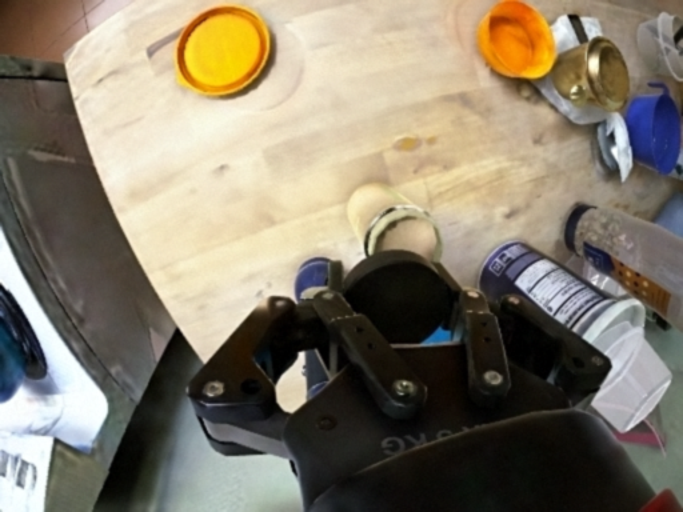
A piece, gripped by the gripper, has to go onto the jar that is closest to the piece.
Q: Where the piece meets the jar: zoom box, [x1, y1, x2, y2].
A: [290, 140, 530, 380]
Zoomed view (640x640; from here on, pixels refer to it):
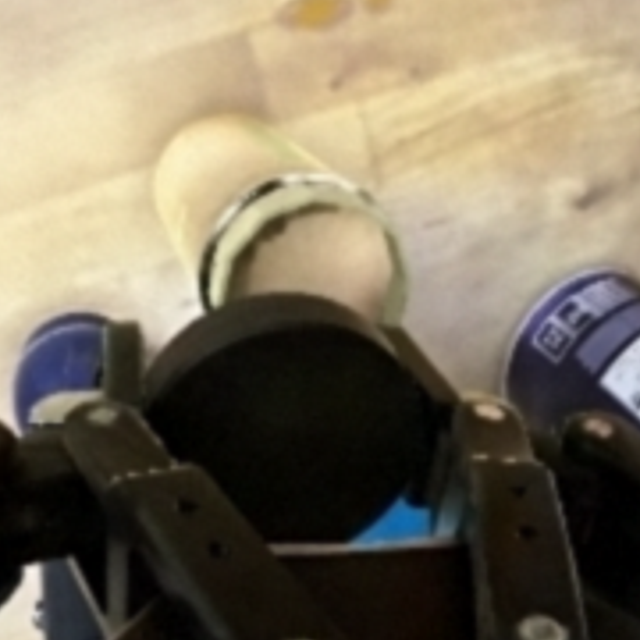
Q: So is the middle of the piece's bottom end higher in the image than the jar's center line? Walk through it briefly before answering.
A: Leading end at [272, 417], jar at [317, 294]
Gap along the axis ≈ 31.5 mm
Pushed straight on, it lands at [237, 343]
Its miss has a component of 46.4 px toward the bottom of the picture
Scale that way ≈ 4.28 px/mm
Offset = 46.4 / 4.28 = 10.8 mm
Final answer: No
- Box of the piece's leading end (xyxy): [134, 290, 405, 525]
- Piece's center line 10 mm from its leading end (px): [282, 448]
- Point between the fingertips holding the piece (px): [249, 362]
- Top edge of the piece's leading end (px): [283, 289]
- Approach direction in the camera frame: [-0.10, -0.39, 0.92]
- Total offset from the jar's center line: 20.2 mm
